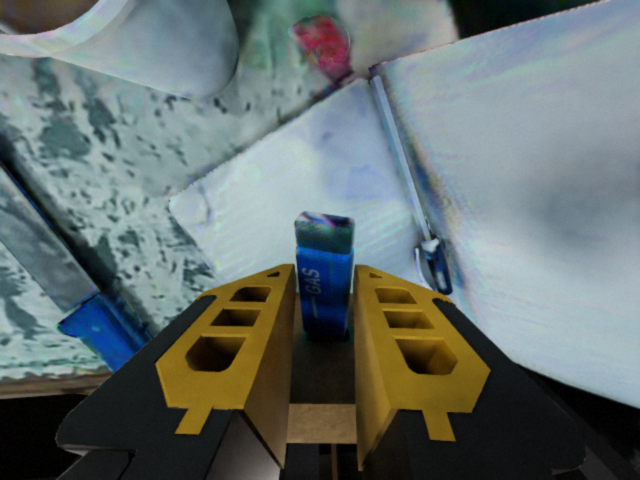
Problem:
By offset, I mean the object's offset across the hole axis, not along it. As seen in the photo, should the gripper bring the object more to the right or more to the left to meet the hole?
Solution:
It should bring it more to the right.

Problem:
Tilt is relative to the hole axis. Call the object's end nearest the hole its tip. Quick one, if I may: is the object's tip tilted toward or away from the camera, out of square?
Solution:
Away

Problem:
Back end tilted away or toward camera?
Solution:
toward

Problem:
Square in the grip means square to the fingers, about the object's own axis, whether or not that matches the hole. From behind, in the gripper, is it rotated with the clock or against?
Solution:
with

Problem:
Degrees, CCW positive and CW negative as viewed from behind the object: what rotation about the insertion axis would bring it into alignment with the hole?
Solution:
18°

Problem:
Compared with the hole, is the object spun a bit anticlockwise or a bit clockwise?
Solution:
clockwise
